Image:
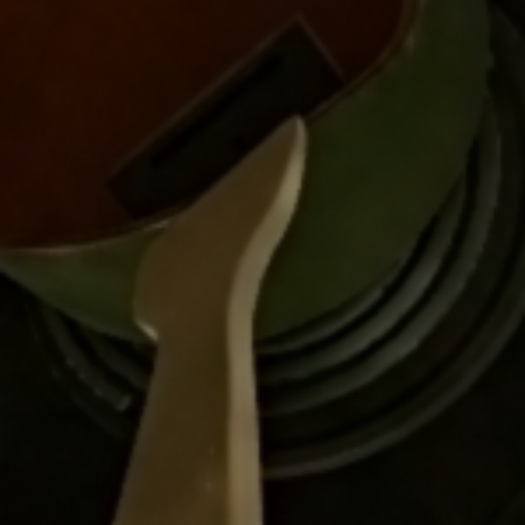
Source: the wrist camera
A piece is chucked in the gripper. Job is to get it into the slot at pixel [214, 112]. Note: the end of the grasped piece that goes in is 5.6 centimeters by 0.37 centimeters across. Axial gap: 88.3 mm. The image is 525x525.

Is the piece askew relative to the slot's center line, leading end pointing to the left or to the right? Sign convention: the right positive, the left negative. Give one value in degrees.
-1
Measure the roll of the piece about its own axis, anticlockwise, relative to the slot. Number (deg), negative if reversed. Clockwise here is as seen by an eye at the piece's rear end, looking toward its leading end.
3
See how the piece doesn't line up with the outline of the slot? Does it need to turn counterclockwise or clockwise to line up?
clockwise
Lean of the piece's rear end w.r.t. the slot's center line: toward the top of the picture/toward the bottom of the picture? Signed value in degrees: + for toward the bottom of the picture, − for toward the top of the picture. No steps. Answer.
1
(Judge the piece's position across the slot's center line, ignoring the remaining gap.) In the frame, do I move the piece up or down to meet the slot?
up
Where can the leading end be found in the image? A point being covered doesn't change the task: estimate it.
(223, 181)
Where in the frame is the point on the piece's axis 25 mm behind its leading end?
(220, 204)
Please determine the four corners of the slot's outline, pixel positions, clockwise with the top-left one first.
(147, 159), (276, 52), (284, 63), (155, 169)
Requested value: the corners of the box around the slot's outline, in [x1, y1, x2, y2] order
[147, 52, 284, 169]
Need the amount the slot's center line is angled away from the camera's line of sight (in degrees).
10
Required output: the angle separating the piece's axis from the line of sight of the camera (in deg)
14
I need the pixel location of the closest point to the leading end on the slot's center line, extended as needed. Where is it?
(196, 167)
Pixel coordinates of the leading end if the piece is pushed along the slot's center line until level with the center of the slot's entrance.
(236, 124)
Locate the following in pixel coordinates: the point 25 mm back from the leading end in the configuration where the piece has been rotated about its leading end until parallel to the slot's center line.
(218, 202)
